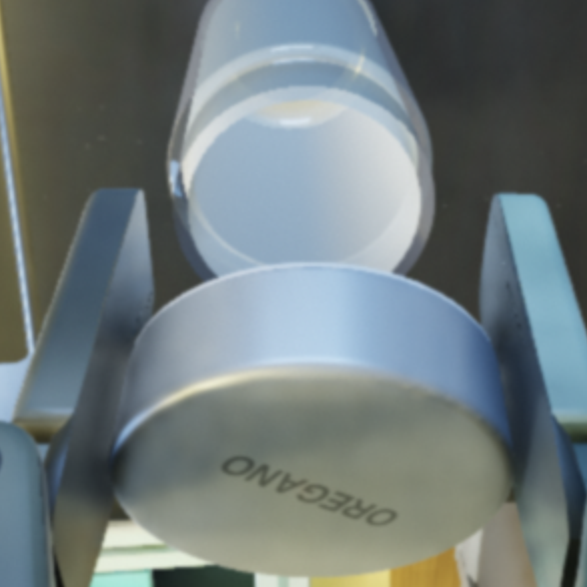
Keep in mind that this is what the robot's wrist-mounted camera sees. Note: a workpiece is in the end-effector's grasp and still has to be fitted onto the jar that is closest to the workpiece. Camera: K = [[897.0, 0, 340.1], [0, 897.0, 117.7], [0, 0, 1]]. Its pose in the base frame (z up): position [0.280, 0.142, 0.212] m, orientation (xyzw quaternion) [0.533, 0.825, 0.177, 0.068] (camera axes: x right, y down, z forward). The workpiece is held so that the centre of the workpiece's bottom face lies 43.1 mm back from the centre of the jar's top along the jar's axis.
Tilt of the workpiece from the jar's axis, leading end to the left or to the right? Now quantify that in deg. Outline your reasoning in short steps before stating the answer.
Leading end at [314, 383]
10 mm back along its center line: [312, 459]
If it were straight, that would be at [318, 440]
The difference has a component of 7.4 px to the left
At about 8.91 px/mm, that's 7.4 / 8.91 = 0.8 mm
Its back end leans asin(0.8 / 10) = 5° that way, so its leading end points to the right
=> Right, 5°
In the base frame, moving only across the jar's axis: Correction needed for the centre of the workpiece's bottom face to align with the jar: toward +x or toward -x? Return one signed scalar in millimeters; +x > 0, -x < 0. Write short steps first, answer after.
Move to the right ≈ 0.5 mm, along [-0.47, 0.88, 0.00]
Move further from the camera ≈ -7.8 mm, along [0.88, 0.47, 0.00]
x: 0.5 × -0.47 + -7.8 × 0.88 = -7.1 mm
=> -7.1
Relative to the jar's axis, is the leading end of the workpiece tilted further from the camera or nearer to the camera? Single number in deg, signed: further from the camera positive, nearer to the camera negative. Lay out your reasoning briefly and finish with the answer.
If it were straight, the workpiece would be seen about 38° from end-on
It's seen about 56° from end-on
Its back end leans 56 - 38 = 18° further from the camera, so its leading end points nearer to the camera
=> -18
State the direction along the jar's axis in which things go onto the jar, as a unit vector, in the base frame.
[0.00, 0.00, -1.00]
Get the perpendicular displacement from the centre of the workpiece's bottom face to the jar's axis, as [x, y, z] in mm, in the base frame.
[-7.1, -3.2, 0.0]
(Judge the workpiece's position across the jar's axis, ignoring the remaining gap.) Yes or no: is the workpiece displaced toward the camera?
No
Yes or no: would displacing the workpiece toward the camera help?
Yes
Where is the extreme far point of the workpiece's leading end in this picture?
[326, 478]
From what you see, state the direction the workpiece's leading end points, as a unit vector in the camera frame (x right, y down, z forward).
[-0.01, -0.63, 0.77]
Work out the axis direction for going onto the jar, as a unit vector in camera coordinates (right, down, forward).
[-0.08, -0.36, 0.93]
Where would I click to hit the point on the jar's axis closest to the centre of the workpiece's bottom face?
[314, 329]
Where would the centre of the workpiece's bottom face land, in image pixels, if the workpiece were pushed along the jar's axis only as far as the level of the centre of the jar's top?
[301, 218]
